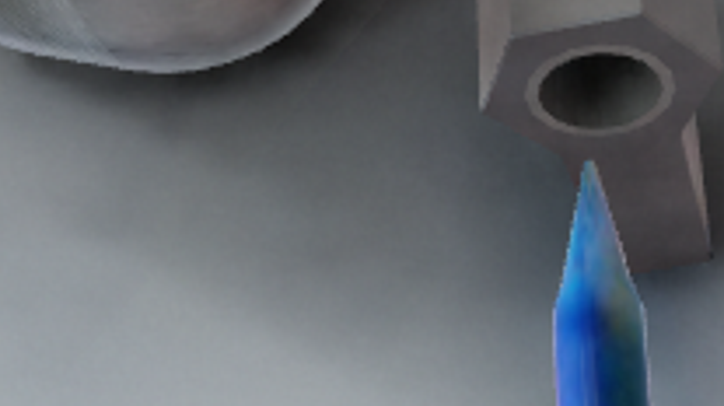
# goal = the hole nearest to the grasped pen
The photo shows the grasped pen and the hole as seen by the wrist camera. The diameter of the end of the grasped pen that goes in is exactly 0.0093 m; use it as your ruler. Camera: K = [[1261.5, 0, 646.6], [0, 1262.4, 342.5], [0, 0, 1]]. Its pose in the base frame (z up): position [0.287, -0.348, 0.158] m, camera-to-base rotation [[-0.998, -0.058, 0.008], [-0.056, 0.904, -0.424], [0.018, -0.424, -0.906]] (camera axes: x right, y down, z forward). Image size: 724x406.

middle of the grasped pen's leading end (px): (589, 162)
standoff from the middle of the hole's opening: 7 mm
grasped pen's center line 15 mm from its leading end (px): (597, 284)
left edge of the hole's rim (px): (537, 97)
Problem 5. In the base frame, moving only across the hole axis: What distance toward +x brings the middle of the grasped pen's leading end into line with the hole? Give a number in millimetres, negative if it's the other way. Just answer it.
-2
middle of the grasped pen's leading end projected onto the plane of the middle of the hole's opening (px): (585, 106)
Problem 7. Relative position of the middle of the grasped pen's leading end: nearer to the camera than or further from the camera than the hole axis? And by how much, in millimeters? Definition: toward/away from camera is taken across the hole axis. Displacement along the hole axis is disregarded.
2 mm further
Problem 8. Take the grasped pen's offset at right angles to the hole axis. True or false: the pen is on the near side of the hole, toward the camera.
False
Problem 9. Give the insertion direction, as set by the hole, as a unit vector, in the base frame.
[0.14, -0.99, 0.00]
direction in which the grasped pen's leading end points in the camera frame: [-0.08, -0.91, 0.41]
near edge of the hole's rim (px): (597, 53)
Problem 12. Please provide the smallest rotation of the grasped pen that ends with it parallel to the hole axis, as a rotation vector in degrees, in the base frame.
[0, 0, 0]
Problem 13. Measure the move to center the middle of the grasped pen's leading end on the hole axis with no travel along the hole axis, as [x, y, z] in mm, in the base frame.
[-1.7, -0.2, 2.5]
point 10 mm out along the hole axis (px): (606, 169)
